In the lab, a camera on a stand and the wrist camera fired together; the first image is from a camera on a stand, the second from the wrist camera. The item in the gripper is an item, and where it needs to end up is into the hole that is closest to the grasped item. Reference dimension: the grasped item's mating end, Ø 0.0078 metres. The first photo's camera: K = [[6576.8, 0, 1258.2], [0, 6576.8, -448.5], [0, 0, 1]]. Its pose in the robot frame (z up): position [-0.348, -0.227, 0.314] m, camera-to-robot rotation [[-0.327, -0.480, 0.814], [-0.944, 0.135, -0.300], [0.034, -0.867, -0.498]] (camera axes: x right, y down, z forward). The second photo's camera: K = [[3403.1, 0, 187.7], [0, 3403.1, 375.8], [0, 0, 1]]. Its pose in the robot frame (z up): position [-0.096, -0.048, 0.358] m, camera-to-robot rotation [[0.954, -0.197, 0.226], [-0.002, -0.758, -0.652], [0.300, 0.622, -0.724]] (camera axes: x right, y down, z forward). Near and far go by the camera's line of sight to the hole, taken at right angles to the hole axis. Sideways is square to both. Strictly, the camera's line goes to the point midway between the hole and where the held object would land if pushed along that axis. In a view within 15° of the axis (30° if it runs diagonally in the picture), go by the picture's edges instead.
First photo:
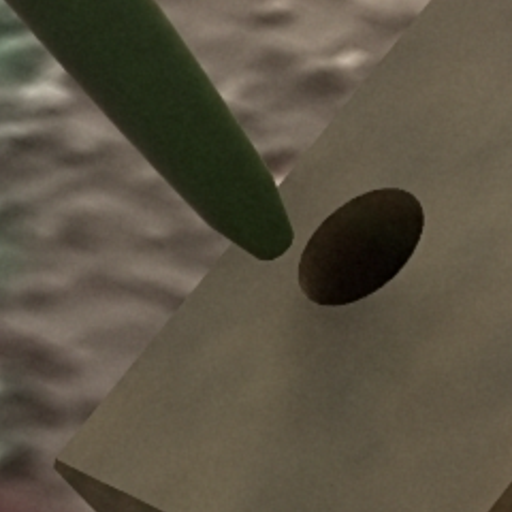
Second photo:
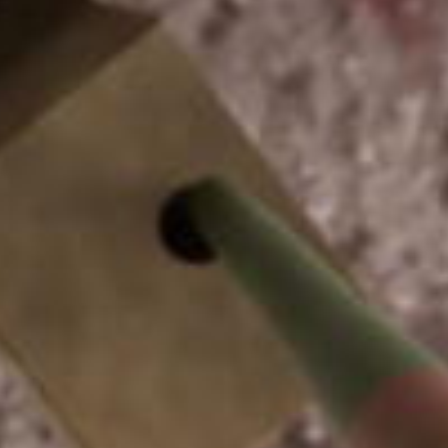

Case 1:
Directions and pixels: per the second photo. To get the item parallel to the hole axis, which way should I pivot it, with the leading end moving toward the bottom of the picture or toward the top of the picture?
down
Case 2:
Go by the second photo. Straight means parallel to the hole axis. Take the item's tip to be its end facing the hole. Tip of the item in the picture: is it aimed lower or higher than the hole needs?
higher
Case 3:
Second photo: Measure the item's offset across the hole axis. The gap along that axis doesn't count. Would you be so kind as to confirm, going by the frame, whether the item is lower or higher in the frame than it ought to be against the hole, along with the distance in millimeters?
Higher, 4.4 mm
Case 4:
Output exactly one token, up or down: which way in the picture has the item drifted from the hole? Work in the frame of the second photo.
up
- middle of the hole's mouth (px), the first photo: [360, 246]
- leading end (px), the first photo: [273, 242]
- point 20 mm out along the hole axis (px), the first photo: [196, 58]
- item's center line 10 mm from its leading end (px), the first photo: [202, 151]
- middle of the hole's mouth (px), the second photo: [198, 224]
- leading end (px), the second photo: [206, 190]
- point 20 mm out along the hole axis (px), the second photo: [239, 244]
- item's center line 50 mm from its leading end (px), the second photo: [283, 280]
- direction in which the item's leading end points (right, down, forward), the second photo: [-0.15, -0.24, 0.96]
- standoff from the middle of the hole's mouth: 3.8 mm
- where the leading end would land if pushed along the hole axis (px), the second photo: [198, 186]
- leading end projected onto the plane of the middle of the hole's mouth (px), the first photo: [303, 276]
